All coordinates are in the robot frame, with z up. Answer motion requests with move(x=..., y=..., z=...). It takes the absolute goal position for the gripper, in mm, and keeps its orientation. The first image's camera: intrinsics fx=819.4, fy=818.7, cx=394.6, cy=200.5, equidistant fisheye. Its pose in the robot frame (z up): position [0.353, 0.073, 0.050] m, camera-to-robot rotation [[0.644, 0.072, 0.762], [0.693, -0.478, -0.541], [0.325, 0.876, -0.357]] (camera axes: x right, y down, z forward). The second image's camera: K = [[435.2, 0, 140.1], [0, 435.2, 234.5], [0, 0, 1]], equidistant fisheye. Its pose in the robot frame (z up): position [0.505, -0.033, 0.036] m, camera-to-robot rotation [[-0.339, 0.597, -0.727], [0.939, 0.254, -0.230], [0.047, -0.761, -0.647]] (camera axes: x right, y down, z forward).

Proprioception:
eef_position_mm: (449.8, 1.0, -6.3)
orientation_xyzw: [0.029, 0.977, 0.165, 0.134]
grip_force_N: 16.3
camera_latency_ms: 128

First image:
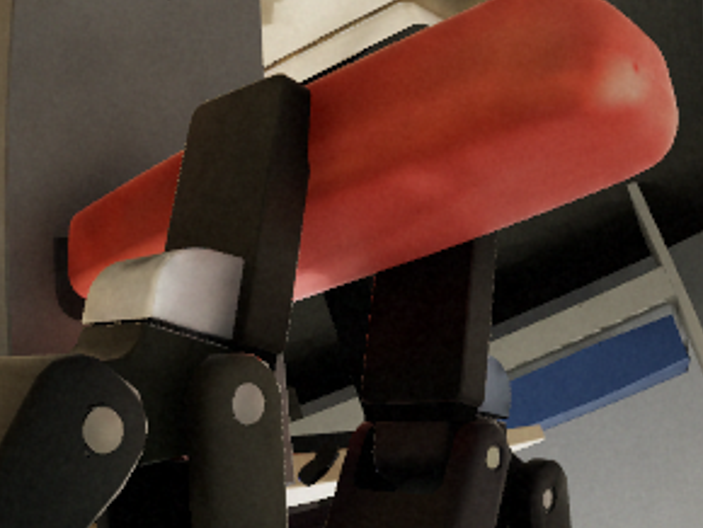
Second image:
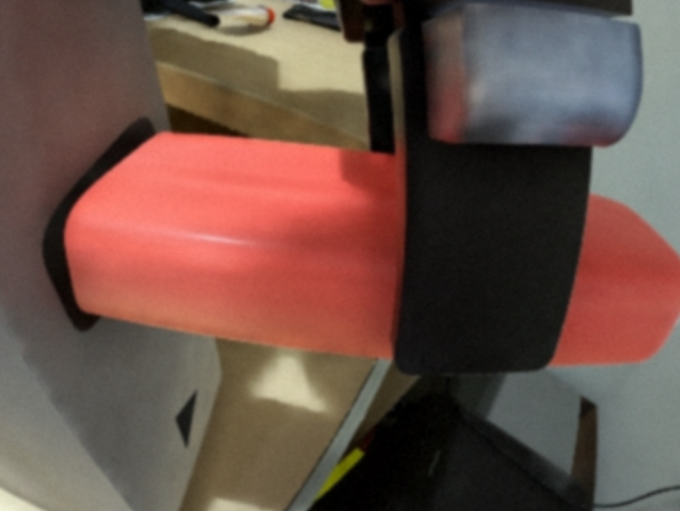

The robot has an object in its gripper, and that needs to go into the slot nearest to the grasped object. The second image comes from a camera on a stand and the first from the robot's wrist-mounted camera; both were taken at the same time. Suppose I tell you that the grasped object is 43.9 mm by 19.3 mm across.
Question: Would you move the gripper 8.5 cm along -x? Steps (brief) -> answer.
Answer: Now at (449.8, 1.0, -6.3)
Move by (-85.0, 0.0, 0.0)
x: 449.8 - 85.0 = 364.8
y: 1.0 + 0.0 = 1.0
z: -6.3 + 0.0 = -6.3
Answer: move(x=364.8, y=1.0, z=-6.3)

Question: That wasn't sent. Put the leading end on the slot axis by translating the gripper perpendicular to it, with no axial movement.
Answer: move(x=449.8, y=1.1, z=-6.5)
